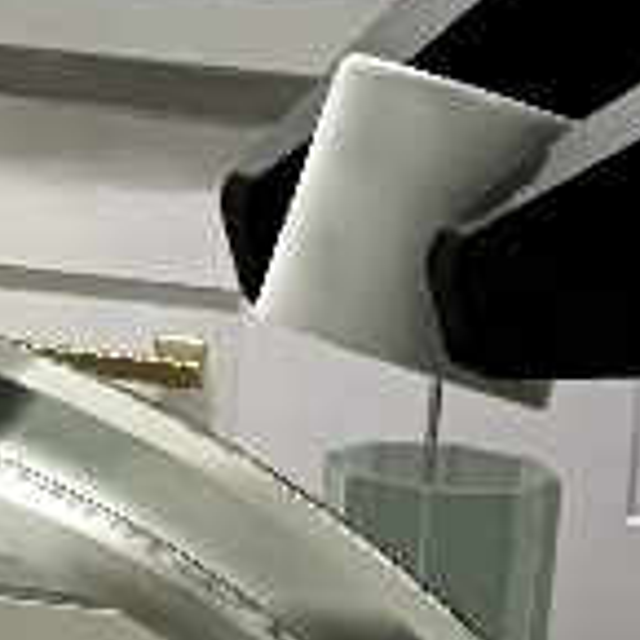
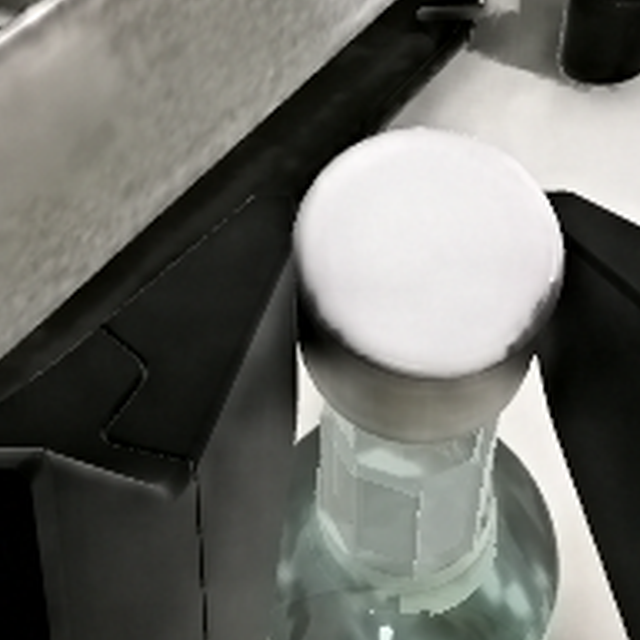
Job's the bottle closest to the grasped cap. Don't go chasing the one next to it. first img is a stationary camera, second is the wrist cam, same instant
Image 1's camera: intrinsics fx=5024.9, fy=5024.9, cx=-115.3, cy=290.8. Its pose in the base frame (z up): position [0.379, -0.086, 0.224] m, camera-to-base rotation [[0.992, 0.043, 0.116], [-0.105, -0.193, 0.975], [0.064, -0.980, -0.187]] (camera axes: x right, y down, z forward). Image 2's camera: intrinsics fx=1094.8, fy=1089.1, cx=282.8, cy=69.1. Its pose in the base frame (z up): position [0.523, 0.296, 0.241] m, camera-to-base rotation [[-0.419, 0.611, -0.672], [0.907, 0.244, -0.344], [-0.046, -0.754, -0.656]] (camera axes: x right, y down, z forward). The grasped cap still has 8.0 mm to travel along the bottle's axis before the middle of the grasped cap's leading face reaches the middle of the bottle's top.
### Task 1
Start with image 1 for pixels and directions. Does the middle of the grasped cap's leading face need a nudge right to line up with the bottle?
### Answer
yes
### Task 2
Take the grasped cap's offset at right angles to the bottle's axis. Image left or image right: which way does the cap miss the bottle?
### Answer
Image left
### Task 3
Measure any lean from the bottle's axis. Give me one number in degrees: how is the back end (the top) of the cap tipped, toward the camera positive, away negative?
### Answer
-10°
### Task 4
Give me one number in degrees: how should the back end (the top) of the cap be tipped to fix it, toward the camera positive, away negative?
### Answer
+10°
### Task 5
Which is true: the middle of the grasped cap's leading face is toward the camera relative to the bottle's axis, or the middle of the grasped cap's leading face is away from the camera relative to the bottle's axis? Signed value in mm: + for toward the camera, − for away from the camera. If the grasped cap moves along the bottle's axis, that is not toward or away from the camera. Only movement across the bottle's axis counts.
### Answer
+2.4
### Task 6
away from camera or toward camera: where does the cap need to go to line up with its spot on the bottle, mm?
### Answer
away from camera, 2.4 mm
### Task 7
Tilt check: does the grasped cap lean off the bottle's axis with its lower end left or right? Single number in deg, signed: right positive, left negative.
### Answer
-13
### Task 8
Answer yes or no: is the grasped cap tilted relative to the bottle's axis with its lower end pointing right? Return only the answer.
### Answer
no
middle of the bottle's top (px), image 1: (442, 466)
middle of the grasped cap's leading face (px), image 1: (398, 364)
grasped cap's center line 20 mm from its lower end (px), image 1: (481, 111)
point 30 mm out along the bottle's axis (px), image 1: (476, 75)
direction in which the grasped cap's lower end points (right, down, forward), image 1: [-0.31, 0.95, 0.03]
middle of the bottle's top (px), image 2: (410, 412)
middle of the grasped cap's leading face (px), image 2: (414, 326)
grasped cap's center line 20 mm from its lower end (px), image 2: (426, 246)
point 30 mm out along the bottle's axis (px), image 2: (421, 213)
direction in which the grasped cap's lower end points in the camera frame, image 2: [0.05, 0.53, 0.85]
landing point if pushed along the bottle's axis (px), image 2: (411, 372)
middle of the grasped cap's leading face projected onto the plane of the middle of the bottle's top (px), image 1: (389, 468)
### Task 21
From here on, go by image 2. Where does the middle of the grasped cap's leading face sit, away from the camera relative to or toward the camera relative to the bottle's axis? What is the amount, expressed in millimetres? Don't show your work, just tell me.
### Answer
away, 4.6 mm
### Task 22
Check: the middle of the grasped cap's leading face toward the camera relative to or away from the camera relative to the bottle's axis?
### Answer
away
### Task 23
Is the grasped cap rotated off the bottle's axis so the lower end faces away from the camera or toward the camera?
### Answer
away
